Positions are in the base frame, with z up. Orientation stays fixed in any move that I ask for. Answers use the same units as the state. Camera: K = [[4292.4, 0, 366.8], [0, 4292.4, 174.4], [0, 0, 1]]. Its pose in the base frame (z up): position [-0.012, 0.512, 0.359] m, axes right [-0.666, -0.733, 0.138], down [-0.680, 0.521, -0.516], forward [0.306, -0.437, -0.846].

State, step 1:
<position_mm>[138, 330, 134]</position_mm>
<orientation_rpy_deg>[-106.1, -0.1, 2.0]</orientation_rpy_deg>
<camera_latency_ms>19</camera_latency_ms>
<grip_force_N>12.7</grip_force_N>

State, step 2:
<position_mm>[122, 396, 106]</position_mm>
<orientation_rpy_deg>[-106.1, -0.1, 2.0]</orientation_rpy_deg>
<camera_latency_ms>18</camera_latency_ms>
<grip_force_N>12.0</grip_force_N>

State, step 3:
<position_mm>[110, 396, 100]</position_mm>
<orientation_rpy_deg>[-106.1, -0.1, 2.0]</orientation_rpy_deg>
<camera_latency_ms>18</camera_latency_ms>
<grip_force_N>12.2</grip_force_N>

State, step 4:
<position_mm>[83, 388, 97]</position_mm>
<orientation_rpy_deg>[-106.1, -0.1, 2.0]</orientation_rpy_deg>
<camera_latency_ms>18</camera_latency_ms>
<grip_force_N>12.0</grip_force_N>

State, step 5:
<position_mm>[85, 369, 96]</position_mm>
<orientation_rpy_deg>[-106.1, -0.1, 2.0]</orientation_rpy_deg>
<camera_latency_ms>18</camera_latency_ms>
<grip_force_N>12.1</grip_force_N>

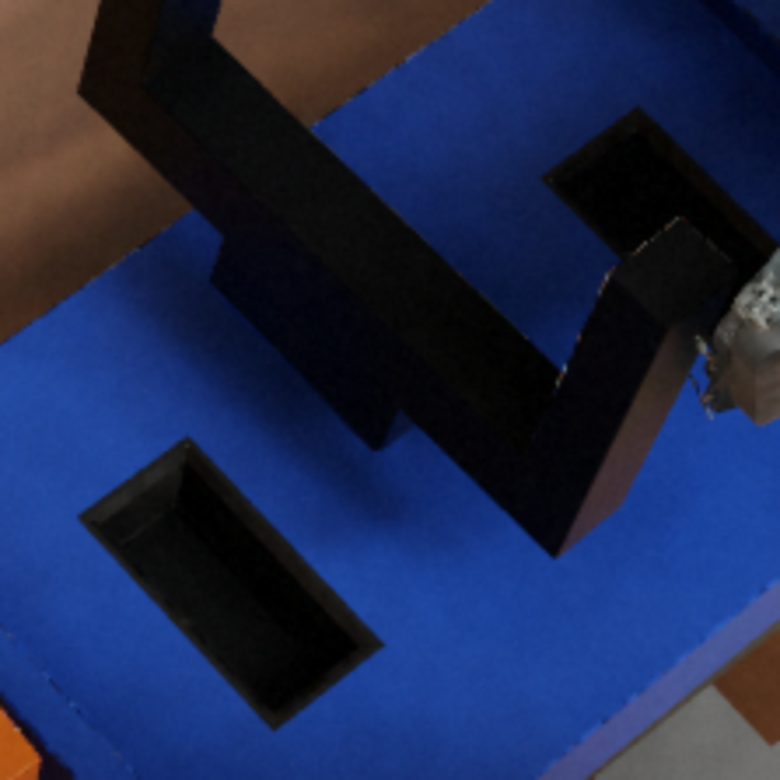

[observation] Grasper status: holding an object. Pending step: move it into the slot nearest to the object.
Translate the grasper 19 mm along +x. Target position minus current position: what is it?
[19, 0, 0]
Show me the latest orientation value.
[-106.1, -0.1, 2.0]
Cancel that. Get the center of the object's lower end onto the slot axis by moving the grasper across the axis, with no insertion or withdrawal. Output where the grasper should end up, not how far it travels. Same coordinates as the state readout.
[78, 384, 96]
